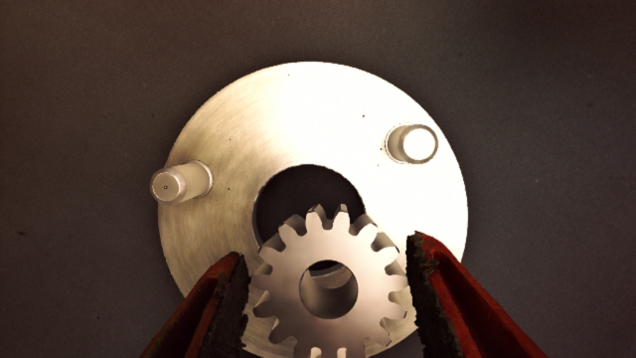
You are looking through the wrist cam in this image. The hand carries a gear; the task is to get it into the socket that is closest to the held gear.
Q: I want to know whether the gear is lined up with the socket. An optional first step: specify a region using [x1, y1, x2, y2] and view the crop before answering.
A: [150, 90, 410, 350]
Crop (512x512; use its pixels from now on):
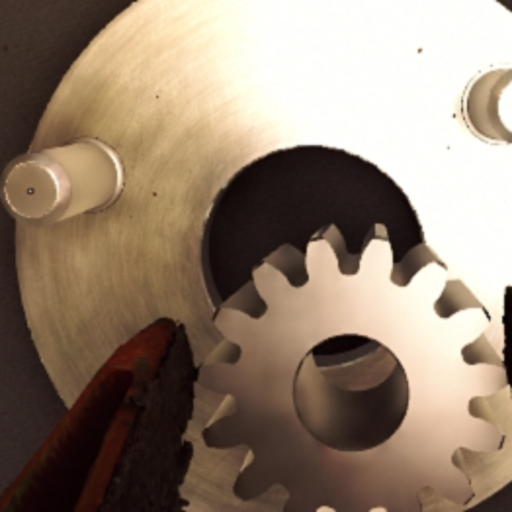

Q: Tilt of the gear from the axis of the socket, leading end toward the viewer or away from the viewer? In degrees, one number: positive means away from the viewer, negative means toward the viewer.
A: 7

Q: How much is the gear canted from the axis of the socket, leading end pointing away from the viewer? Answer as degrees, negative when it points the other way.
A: 7

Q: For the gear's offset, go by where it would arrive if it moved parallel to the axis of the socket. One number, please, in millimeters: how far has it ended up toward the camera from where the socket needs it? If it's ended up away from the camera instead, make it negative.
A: -3.7 mm

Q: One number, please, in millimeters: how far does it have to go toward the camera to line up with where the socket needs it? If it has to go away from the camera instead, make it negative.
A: +3.7 mm

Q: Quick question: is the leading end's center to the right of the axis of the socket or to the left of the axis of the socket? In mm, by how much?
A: Right, 11.7 mm

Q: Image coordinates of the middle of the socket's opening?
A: (311, 259)

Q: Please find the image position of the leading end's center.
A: (355, 346)

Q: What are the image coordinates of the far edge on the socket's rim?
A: (290, 366)

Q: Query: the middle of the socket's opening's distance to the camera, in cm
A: 15.3 cm

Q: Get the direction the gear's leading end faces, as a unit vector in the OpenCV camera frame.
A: [0.06, 0.00, 1.00]

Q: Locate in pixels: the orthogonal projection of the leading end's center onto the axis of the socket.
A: (292, 311)

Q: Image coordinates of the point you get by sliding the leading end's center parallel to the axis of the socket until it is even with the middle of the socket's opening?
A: (359, 286)

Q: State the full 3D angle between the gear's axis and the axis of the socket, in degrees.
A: 7°
